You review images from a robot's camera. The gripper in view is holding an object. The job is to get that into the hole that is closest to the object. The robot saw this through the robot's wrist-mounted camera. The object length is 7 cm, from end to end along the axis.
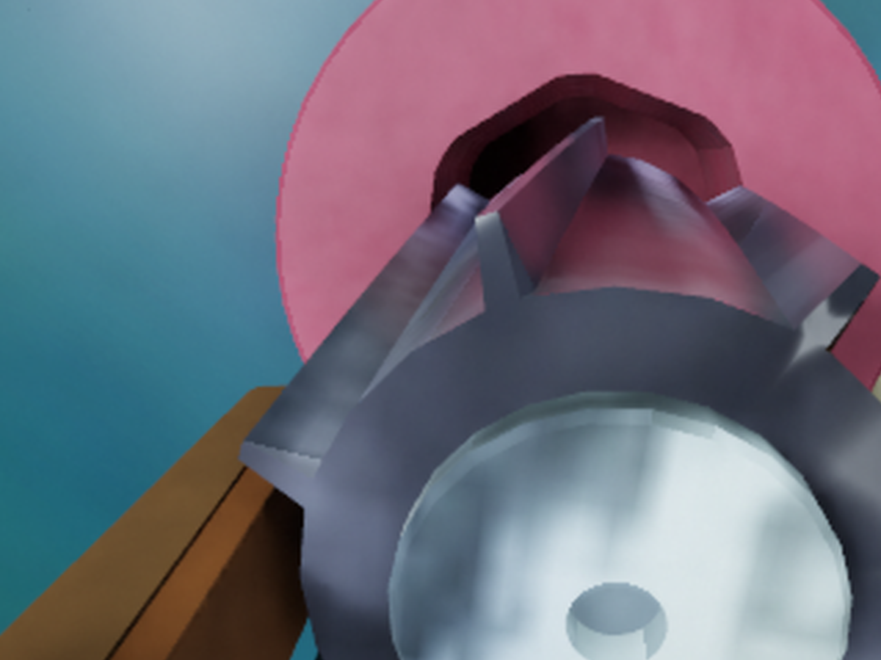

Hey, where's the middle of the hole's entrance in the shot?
(588, 251)
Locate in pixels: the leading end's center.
(594, 291)
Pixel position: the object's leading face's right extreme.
(733, 292)
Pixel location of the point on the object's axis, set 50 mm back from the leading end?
(605, 459)
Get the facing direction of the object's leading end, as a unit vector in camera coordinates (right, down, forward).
[0.05, -0.28, 0.96]
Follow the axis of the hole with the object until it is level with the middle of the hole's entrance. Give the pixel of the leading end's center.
(594, 288)
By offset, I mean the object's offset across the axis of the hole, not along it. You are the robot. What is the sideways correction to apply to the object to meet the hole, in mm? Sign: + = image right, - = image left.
-1.0 mm
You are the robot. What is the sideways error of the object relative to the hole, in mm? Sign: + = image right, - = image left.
+1.0 mm
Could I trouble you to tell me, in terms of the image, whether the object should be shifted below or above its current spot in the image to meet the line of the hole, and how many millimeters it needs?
Above, 5.6 mm
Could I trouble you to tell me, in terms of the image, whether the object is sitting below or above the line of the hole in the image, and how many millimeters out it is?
Below, 5.6 mm
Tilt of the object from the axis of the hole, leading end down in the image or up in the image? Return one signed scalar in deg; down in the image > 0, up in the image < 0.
-7
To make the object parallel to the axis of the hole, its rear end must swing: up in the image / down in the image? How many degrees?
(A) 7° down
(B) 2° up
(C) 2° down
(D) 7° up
D
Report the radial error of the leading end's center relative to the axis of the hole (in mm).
5.7 mm
